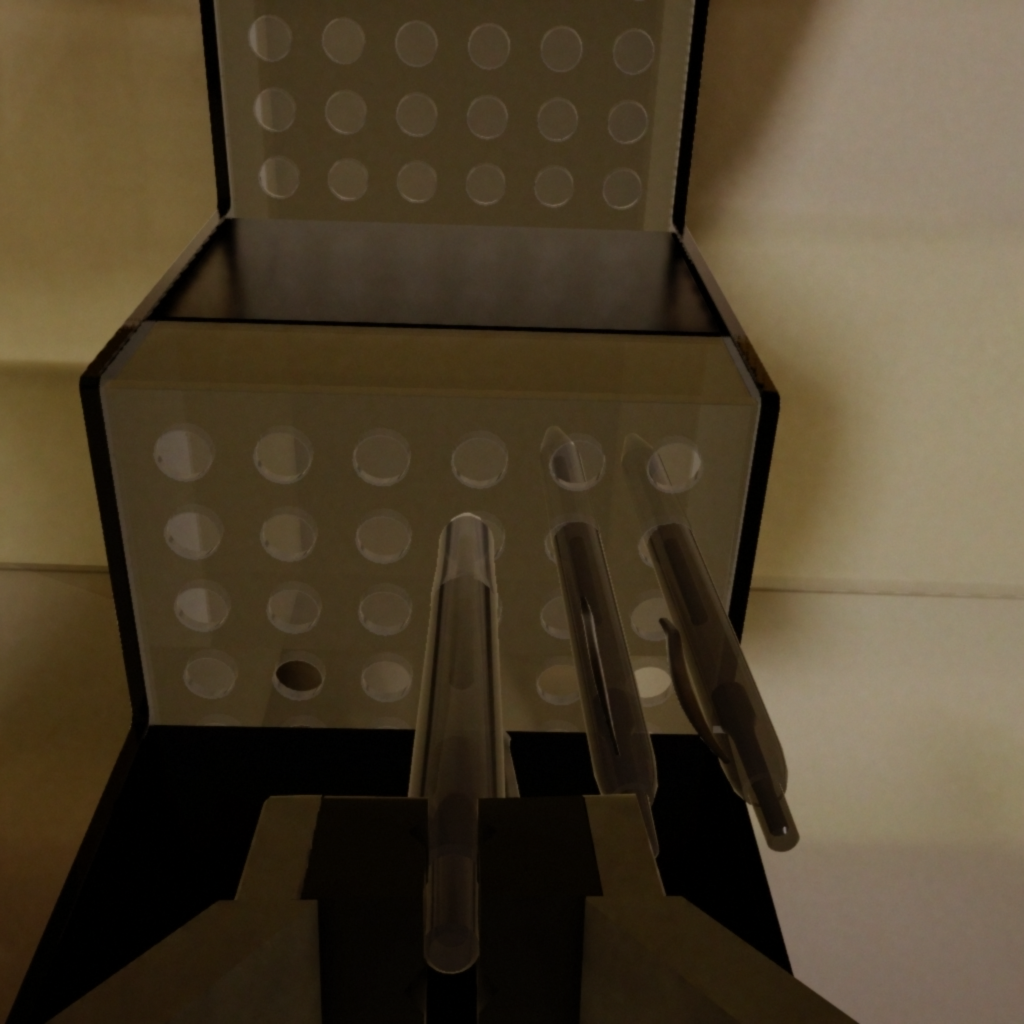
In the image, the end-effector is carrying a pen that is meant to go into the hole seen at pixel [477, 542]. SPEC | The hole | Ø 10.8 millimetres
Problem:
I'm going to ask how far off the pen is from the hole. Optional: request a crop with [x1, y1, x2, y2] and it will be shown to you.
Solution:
[330, 400, 600, 670]
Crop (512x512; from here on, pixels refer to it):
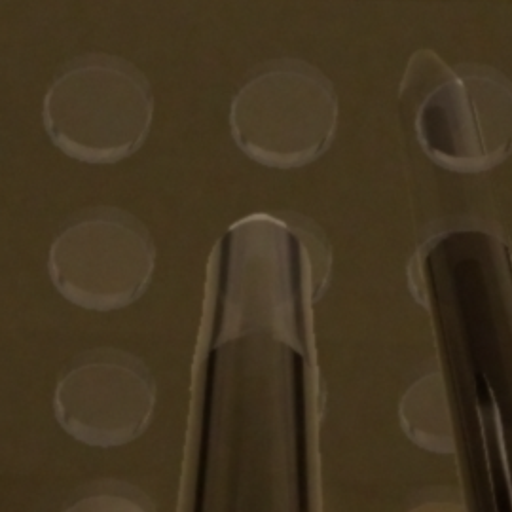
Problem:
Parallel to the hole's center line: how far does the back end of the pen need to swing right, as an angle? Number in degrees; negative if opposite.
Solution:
0
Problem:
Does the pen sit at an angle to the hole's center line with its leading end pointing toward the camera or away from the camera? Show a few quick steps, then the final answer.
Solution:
If it were straight, the pen would be seen about 31° from end-on
It's seen about 15° from end-on
Its back end leans 31 - 15 = 16° toward the camera, so its leading end points away from the camera
So: away
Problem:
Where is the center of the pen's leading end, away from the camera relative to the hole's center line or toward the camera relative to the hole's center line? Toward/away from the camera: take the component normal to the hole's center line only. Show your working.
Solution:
Leading end at (260,228), hole at (280,269)
Gap along the axis ≈ 6.2 mm
Pushed straight in, it lands at (261,200)
Its miss has a component of 69.1 px toward the camera
Scale that way ≈ 7.58 px/mm
Offset = 69.1 / 7.58 = 9.1 mm
So: toward
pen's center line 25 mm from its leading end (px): (258,293)
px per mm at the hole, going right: 8.8
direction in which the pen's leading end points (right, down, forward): [-0.03, -0.25, 0.97]
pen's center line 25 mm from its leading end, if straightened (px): (254,356)
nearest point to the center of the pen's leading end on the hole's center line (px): (279,298)
